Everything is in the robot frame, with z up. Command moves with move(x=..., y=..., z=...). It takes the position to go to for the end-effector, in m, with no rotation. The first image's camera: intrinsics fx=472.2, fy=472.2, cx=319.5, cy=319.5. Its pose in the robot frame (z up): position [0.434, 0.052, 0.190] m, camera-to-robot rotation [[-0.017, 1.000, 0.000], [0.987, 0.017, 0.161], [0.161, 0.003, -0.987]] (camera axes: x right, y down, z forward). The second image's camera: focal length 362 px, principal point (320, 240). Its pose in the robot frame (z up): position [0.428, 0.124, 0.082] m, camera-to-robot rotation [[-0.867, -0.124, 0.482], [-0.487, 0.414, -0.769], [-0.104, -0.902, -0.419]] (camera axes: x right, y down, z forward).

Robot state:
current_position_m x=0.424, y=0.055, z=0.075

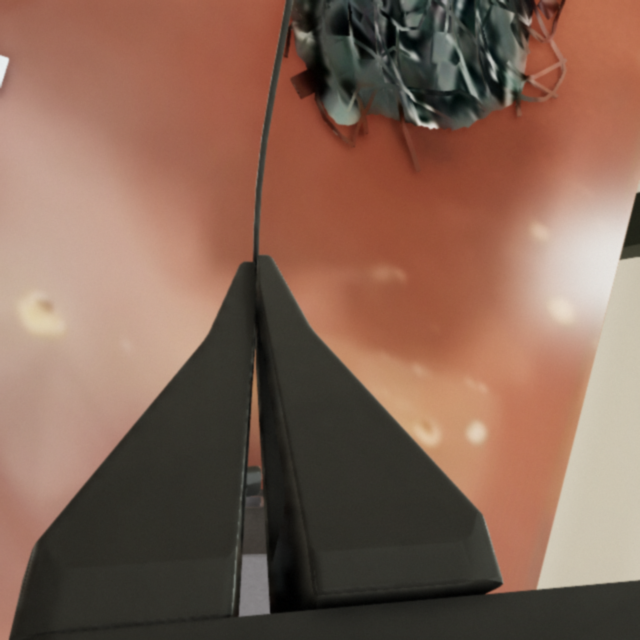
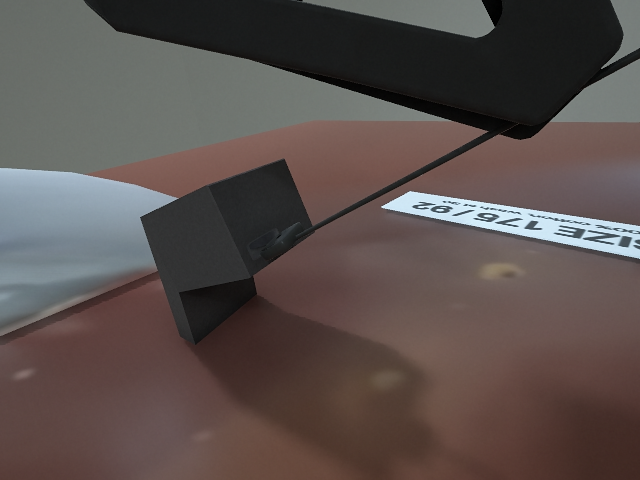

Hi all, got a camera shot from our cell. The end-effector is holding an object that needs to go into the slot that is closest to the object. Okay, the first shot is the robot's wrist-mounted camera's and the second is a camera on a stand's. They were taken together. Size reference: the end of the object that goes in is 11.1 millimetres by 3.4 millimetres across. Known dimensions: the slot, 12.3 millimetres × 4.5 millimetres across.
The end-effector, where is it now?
x=0.424, y=0.055, z=0.075
